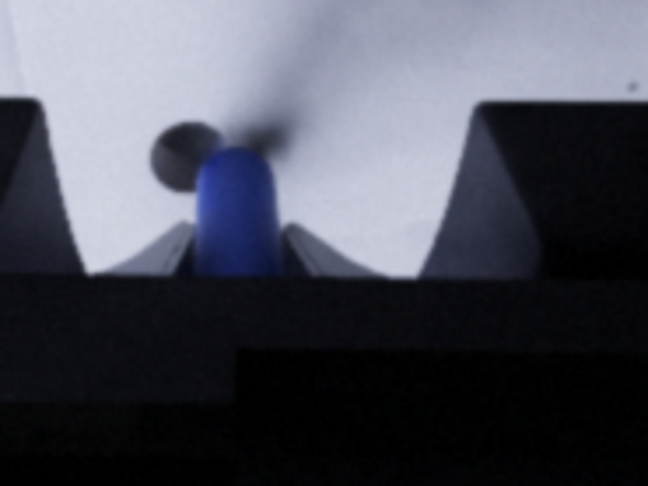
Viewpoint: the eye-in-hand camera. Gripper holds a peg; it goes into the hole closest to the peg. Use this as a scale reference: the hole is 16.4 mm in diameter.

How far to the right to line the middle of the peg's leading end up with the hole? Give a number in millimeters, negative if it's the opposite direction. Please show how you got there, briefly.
Leading end at [236, 183], hole at [190, 158]
Gap along the axis ≈ 6.4 mm
Pushed straight in, it lands at [233, 163]
Its miss has a component of 41.9 px to the right
Scale that way ≈ 4.76 px/mm
Offset = 41.9 / 4.76 = 8.8 mm
Answer: -8.8
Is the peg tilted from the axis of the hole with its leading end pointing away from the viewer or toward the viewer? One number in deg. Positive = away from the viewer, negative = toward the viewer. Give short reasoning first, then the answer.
If it were straight, the peg would be seen about 37° from end-on
It's seen about 27° from end-on
Its rear end leans 37 - 27 = 10° toward the viewer, so its leading end points away from the viewer
Answer: 10
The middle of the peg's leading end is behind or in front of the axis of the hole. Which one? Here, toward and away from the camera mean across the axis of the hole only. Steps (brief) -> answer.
Leading end at [236, 183], hole at [190, 158]
Gap along the axis ≈ 6.4 mm
Pushed straight in, it lands at [233, 163]
Its miss has a component of 11.0 px away from the viewer
Scale that way ≈ 4.21 px/mm
Offset = 11.0 / 4.21 = 2.6 mm
Answer: behind
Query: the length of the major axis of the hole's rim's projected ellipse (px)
80
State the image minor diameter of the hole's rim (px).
71
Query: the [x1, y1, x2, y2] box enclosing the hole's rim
[150, 122, 230, 193]
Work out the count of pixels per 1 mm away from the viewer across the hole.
4.2
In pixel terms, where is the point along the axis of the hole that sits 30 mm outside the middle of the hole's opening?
[198, 265]
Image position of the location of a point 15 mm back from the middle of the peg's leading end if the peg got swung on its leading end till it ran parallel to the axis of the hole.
[244, 236]
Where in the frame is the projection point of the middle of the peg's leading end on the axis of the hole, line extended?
[192, 178]
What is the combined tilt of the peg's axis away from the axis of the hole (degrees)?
11
